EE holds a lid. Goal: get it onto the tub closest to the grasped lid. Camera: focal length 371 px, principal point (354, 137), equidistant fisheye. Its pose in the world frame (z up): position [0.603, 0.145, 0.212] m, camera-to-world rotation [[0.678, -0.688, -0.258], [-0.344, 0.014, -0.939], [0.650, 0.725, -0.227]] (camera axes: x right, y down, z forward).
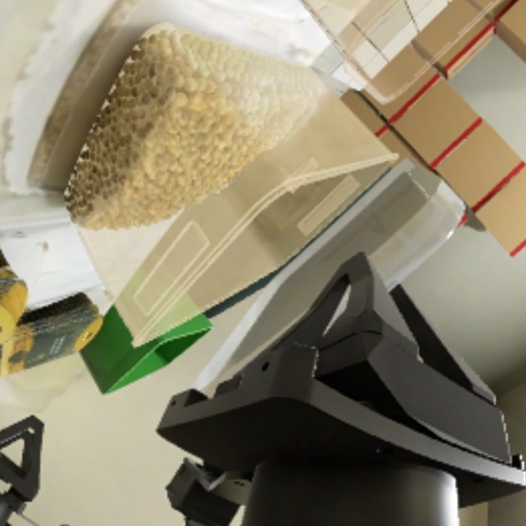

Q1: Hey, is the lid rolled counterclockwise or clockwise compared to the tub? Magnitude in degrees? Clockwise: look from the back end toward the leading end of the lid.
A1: clockwise, 13°
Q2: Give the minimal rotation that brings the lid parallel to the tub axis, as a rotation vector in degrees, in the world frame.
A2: [-11, 1, 0]
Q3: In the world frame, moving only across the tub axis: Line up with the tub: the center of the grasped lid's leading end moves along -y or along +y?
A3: -y
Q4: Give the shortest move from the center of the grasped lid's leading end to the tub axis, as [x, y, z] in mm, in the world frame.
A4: [-27.8, -9.9, 0.0]
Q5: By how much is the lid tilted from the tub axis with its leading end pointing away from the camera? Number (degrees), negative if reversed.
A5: -9
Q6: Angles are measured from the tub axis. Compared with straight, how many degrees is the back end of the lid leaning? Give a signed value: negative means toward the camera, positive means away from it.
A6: +9°
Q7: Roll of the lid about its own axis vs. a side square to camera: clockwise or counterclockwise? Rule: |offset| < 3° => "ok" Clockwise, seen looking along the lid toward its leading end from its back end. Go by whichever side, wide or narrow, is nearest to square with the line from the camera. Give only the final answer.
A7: counterclockwise
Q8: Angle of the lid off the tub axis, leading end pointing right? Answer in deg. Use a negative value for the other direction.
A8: -5
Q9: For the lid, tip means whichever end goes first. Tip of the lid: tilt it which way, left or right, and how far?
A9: 5° to the right
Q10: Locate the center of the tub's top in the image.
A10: (282, 244)
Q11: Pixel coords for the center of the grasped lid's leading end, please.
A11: (317, 256)
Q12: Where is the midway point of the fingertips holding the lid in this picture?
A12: (371, 274)
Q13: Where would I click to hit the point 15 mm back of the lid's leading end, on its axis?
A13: (330, 268)
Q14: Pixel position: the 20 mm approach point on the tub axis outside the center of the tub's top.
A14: (296, 262)
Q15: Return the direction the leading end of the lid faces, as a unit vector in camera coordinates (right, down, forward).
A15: [-0.69, -0.72, 0.05]
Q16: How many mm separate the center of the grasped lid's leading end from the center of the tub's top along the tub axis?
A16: 28.7 mm
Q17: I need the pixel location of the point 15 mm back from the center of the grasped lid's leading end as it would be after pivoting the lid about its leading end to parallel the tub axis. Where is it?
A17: (329, 270)
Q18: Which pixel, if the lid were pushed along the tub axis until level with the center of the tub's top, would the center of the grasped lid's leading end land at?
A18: (295, 229)
